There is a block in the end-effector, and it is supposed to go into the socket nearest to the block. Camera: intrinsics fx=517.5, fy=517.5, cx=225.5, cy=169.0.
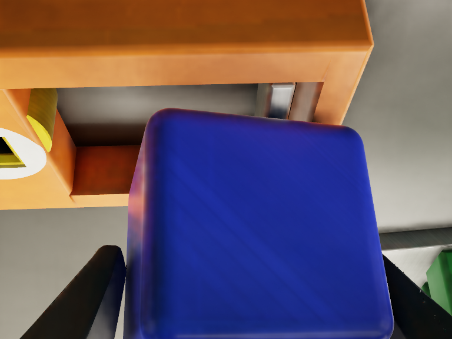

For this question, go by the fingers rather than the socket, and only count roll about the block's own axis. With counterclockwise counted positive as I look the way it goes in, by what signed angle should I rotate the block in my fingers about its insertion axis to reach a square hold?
12°

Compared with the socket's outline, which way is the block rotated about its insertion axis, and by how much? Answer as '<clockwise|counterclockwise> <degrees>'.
clockwise 14

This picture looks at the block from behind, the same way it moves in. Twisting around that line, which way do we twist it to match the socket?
Counterclockwise.

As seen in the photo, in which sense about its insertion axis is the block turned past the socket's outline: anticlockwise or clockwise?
clockwise

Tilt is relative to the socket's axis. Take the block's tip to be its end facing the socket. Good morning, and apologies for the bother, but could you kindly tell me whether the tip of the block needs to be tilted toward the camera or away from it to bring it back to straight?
Away

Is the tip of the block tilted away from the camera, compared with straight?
No

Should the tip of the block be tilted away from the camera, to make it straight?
Yes

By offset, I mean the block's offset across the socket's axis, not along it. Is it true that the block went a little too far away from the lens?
No

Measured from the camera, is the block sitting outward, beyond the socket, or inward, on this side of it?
Inward

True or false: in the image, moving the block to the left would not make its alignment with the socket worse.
True

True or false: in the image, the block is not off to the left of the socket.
True

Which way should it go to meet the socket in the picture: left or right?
Left
